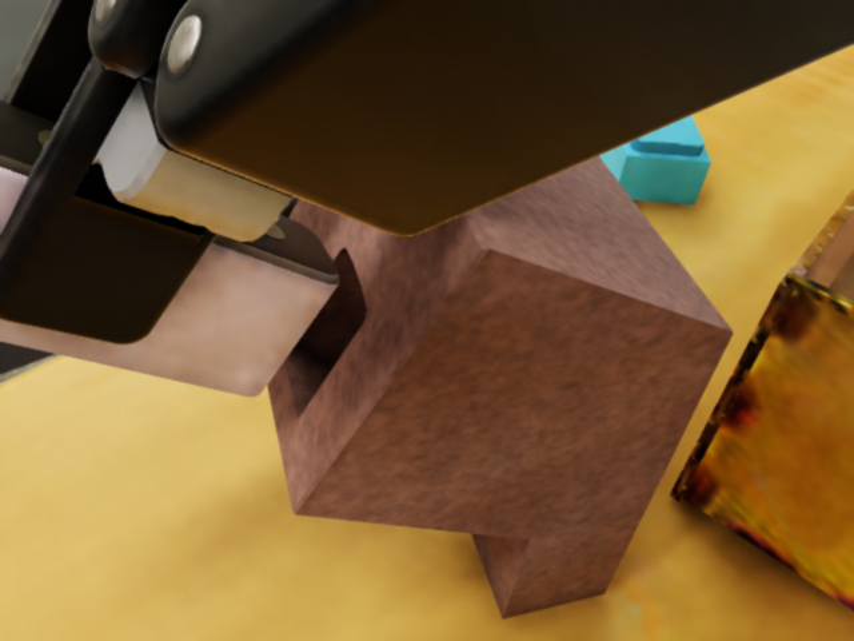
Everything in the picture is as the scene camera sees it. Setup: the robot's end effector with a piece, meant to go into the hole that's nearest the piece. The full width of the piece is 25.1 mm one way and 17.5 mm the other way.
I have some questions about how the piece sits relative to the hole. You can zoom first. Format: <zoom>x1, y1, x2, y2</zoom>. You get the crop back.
<zoom>80, 200, 470, 590</zoom>
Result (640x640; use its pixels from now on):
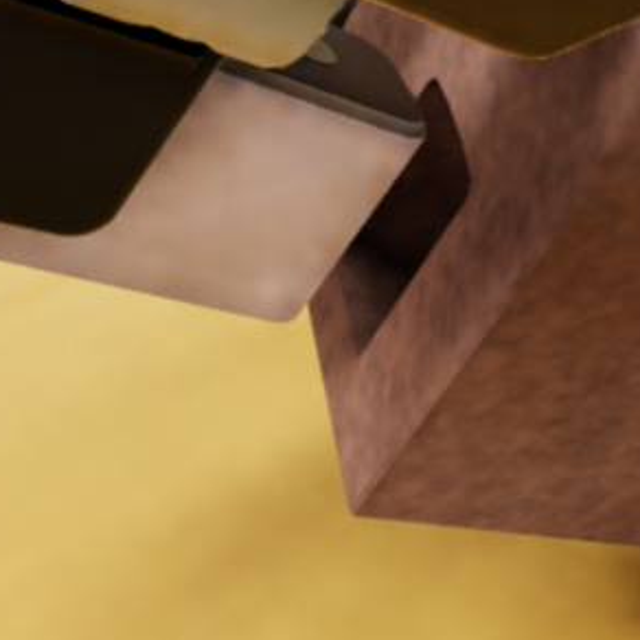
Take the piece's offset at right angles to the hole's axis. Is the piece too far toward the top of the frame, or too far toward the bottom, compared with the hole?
Too far toward the top
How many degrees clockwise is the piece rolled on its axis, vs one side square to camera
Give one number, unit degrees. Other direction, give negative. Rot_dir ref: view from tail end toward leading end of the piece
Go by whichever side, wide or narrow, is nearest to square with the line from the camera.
28.8
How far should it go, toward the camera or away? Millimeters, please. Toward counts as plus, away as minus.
-1.8 mm
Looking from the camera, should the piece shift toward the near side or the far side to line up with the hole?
Far side
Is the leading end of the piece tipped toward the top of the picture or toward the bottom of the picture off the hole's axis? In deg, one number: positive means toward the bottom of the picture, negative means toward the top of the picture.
3.0
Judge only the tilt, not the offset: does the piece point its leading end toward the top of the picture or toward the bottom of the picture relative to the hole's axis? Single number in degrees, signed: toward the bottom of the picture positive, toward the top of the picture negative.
3.0
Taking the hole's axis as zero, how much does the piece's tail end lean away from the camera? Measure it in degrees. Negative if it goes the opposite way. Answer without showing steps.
-9.7
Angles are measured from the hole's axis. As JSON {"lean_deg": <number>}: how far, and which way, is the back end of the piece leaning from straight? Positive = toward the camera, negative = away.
{"lean_deg": 9.7}
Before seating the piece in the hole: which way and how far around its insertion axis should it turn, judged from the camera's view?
clockwise 6.7°
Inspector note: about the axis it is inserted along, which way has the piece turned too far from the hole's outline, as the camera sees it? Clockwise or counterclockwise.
counterclockwise
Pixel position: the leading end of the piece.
[350, 185]
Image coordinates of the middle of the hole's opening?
[397, 214]
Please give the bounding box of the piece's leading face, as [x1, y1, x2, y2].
[268, 50, 443, 321]
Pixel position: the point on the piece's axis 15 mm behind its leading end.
[221, 144]
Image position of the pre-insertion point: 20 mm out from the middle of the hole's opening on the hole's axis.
[215, 170]
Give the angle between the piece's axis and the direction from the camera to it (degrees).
56.6°
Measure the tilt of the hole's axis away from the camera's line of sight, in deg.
64.1°
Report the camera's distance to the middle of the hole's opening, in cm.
14.7 cm
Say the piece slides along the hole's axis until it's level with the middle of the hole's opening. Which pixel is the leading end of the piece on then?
[408, 199]
